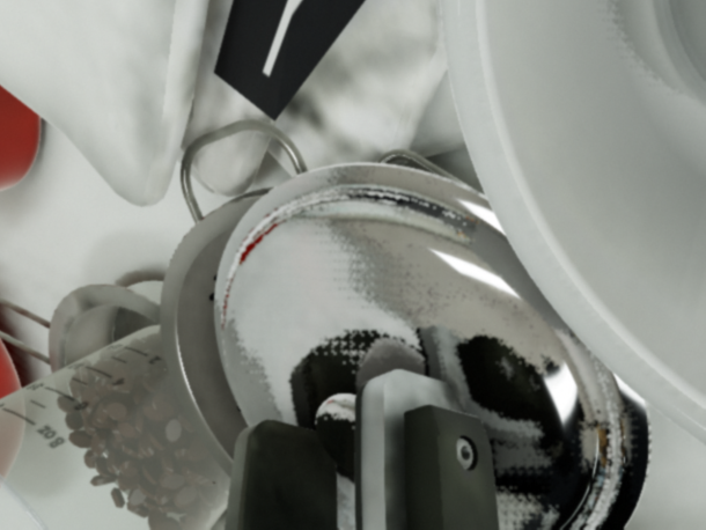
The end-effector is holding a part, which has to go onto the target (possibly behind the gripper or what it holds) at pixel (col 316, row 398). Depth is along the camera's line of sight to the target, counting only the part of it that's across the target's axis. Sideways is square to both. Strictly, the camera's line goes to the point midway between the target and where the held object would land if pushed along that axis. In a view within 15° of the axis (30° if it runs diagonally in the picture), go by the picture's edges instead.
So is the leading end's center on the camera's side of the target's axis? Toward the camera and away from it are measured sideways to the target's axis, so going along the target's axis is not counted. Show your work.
Leading end at [395, 388], target at [316, 398]
Gap along the axis ≈ 3.4 mm
Pushed straight on, it lands at [402, 380]
Its miss has a component of 71.8 px towards the camera
Scale that way ≈ 3.14 px/mm
Offset = 71.8 / 3.14 = 22.9 mm
=> yes
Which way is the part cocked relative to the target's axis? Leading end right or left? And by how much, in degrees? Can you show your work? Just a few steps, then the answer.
Leading end at [395, 388]
10 mm back along its center line: [372, 415]
If it were straight, that would be at [373, 416]
The difference has a component of 0.9 px left
At about 5.2 px/mm, that's 0.9 / 5.2 = 0.2 mm
Its back end leans asin(0.2 / 10) = 1° that way, so its leading end points right
=> right, 1°
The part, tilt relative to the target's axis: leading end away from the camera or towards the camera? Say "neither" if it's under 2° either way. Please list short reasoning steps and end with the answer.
If it were straight, the part would be seen about 43° from end-on
It's seen about 44° from end-on
Its back end leans 44 - 43 = 1° away from the camera, so its leading end points towards the camera
=> neither
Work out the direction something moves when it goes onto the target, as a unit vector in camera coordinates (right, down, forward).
[0.51, -0.37, 0.78]
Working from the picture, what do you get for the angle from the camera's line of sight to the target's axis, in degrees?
49°
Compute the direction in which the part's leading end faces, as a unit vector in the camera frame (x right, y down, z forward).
[0.53, -0.37, 0.76]
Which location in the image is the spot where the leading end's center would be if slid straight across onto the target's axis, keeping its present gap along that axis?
[308, 406]
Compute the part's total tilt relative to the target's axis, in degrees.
1°
